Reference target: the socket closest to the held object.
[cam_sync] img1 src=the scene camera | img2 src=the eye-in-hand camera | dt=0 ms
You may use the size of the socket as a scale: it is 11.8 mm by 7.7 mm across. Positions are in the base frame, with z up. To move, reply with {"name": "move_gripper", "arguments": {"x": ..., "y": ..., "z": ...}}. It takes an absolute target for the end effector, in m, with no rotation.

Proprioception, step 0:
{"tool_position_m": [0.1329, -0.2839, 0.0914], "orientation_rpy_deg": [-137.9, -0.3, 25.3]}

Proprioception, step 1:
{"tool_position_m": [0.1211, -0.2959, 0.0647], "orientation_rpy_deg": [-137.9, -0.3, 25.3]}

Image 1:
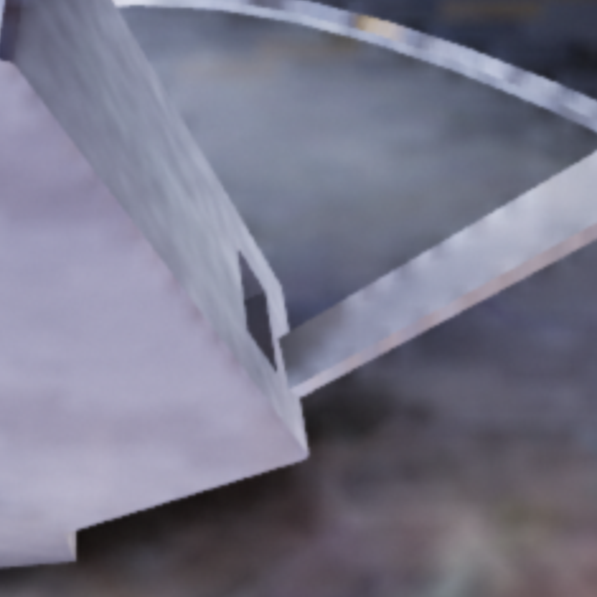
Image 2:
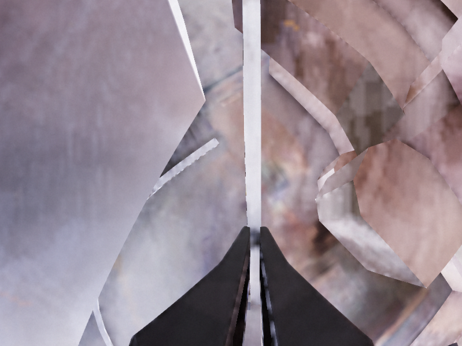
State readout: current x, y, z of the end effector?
[0.1211, -0.2959, 0.0647]
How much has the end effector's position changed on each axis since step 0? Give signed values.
[-0.0118, -0.0120, -0.0267]
